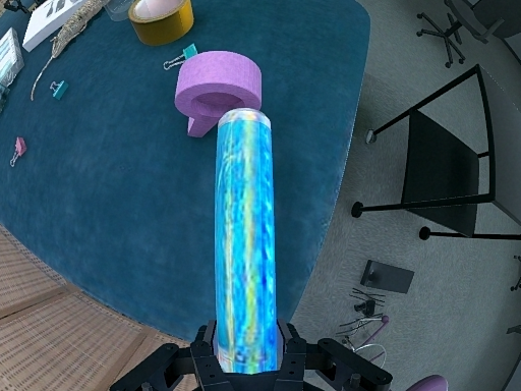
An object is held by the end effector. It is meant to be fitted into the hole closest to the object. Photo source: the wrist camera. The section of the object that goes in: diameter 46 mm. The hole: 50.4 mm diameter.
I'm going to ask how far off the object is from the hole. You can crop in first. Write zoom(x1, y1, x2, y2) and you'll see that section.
zoom(110, 60, 370, 320)
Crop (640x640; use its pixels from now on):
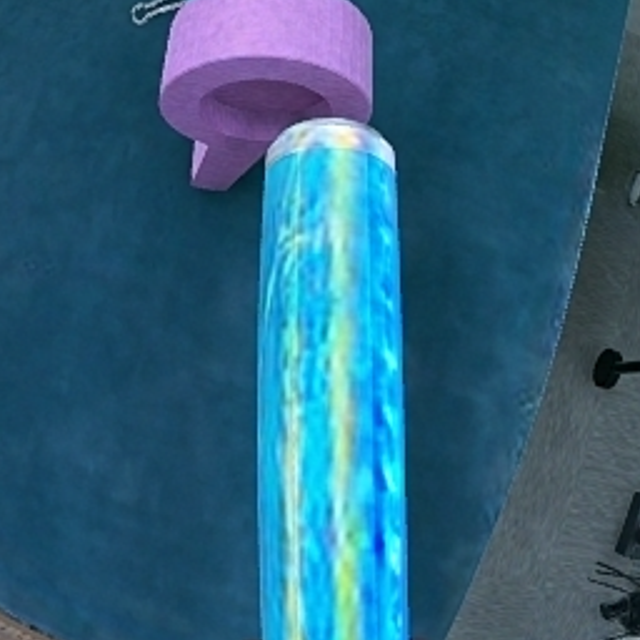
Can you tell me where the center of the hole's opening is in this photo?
(264, 113)
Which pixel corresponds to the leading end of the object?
(330, 148)
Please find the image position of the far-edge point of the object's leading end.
(326, 176)
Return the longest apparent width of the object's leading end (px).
114
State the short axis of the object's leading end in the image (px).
60
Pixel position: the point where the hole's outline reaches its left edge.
(198, 113)
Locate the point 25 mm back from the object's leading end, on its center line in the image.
(330, 210)
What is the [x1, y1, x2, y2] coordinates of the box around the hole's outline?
[197, 79, 332, 140]
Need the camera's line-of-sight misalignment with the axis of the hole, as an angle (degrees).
63
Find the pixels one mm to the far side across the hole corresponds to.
1.2
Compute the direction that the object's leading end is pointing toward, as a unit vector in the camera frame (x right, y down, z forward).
[-0.02, -0.97, 0.22]
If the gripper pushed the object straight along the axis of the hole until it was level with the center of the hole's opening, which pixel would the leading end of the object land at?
(331, 113)
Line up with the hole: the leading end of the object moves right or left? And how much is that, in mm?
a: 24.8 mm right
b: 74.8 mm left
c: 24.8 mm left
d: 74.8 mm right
c
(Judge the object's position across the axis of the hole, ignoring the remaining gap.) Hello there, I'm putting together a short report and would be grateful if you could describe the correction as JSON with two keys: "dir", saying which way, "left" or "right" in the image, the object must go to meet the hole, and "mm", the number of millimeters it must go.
{"dir": "left", "mm": 24.8}
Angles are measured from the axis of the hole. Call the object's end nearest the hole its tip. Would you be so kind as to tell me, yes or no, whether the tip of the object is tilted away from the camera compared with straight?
Yes
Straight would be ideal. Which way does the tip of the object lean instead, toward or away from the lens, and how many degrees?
Away from the lens, 8°
